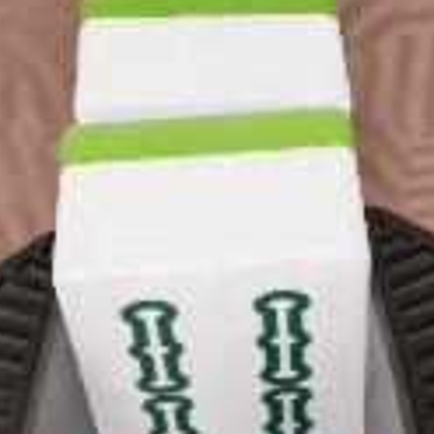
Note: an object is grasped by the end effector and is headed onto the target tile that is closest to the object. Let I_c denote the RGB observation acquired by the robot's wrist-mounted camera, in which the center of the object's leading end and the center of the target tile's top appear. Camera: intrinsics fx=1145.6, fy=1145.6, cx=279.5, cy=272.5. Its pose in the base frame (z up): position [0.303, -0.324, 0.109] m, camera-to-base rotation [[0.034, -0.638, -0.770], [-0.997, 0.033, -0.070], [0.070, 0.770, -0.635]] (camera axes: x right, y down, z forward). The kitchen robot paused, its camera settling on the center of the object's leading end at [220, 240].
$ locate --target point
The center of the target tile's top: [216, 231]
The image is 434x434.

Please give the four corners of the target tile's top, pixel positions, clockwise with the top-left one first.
[71, 103], [354, 97], [329, 330], [105, 338]

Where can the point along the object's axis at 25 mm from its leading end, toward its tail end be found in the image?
[226, 390]

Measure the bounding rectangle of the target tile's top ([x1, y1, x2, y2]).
[71, 97, 354, 338]

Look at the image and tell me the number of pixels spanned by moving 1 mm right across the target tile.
7.0

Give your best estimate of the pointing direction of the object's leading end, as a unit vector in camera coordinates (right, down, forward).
[-0.07, -0.77, 0.63]

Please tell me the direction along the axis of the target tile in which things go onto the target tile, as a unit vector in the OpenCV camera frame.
[-0.07, -0.77, 0.63]

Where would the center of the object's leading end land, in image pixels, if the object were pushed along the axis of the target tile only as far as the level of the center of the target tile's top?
[219, 222]

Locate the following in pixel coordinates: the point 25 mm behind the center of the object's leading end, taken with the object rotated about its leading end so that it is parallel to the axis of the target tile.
[227, 389]

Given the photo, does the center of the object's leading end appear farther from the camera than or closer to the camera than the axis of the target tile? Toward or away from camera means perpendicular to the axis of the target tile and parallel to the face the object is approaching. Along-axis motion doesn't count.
closer

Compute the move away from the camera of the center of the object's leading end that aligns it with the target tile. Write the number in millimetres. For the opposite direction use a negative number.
1.8

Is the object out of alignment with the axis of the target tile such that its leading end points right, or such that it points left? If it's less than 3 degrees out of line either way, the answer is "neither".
neither

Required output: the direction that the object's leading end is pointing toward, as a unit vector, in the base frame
[0.00, 0.00, -1.00]

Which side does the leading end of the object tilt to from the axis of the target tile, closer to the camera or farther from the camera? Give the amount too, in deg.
closer, 0.3 degrees

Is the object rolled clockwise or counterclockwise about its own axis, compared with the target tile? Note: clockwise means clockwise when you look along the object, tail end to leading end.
counterclockwise

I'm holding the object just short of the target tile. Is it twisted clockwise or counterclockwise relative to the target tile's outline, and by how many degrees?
Counterclockwise, 3.9 degrees.

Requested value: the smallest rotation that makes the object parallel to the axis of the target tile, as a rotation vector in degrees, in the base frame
[0, 0, 0]

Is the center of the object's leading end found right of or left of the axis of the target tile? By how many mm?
right, 0.5 mm

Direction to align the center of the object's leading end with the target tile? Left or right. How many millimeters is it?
left, 0.5 mm
